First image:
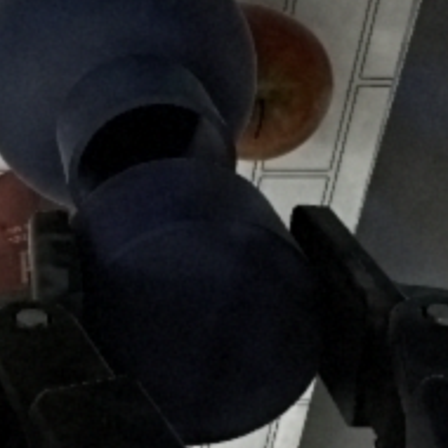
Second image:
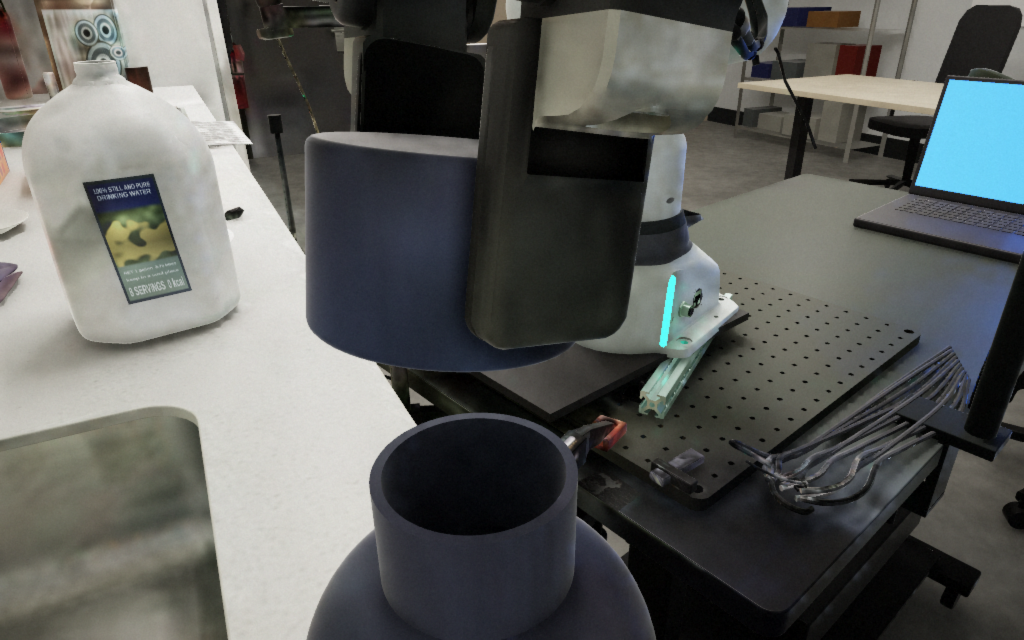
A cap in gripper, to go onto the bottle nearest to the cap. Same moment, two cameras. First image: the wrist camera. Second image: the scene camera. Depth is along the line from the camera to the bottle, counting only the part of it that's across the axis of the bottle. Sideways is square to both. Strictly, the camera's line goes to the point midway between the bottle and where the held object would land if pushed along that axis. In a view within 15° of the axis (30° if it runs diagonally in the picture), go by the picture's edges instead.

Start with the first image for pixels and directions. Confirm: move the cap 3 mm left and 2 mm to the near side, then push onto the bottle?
No. That move goes the wrong way. Swing the cap's tail end 9° to the far side, pivoting on its leading end. Shift the cap 3 mm right and 2 mm to the near side. Then guide it straight on.

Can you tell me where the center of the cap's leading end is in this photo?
(171, 261)

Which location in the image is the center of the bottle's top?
(152, 172)

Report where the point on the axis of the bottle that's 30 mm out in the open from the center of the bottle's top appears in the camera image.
(186, 253)

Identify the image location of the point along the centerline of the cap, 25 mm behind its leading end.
(197, 331)

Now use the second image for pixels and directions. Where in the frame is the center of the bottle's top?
(474, 469)

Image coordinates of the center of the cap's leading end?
(445, 322)

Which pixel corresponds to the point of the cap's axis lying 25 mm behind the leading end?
(455, 161)

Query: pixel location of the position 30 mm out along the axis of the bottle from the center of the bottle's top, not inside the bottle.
(467, 314)

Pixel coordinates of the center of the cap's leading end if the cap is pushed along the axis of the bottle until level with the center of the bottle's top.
(454, 468)

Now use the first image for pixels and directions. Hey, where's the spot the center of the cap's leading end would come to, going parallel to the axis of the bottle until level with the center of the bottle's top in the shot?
(141, 183)
